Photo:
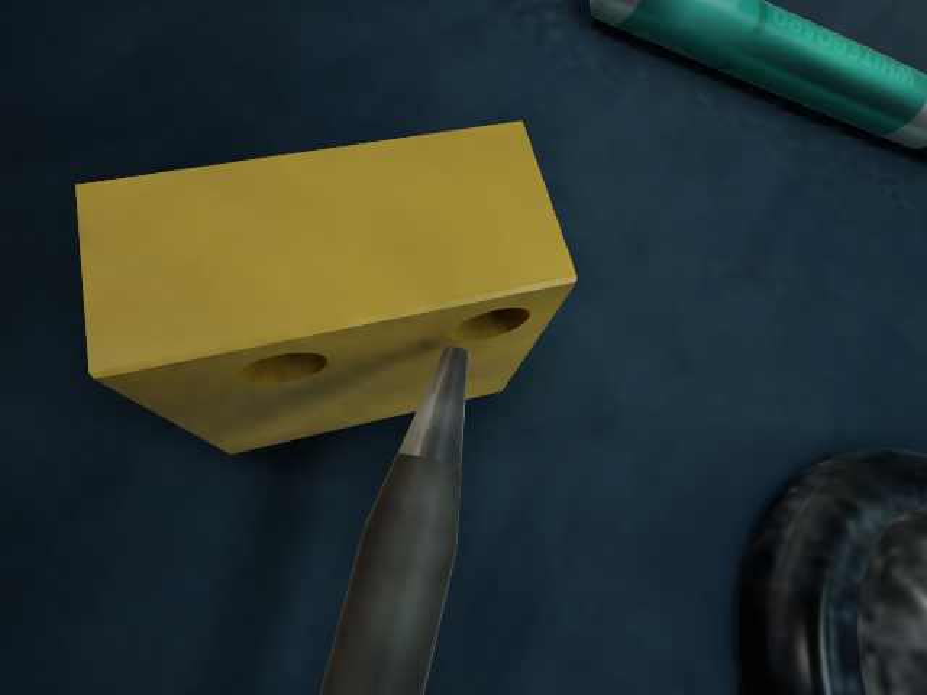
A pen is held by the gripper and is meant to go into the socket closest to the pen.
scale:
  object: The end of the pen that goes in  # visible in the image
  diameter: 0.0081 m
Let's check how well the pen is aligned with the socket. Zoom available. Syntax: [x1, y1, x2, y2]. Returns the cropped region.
[260, 230, 690, 660]
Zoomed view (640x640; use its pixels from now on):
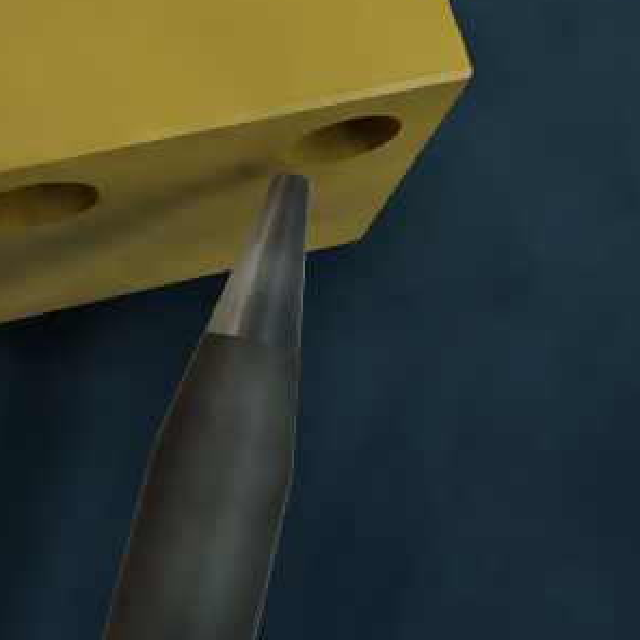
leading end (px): (292, 179)
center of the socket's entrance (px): (343, 141)
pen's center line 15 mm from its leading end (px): (244, 373)
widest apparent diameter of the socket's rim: 123 px
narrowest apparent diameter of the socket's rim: 38 px
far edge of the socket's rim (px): (346, 159)
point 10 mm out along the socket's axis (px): (379, 264)
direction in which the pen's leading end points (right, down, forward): [0.22, -0.92, 0.32]
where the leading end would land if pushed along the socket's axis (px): (285, 155)
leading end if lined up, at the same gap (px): (350, 165)

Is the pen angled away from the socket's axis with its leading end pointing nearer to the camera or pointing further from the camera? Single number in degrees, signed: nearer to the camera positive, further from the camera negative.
-5

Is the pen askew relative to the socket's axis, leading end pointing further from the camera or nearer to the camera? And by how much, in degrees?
further, 5 deg

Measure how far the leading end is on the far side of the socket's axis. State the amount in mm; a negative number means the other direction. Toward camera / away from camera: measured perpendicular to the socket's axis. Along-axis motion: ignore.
-0.6
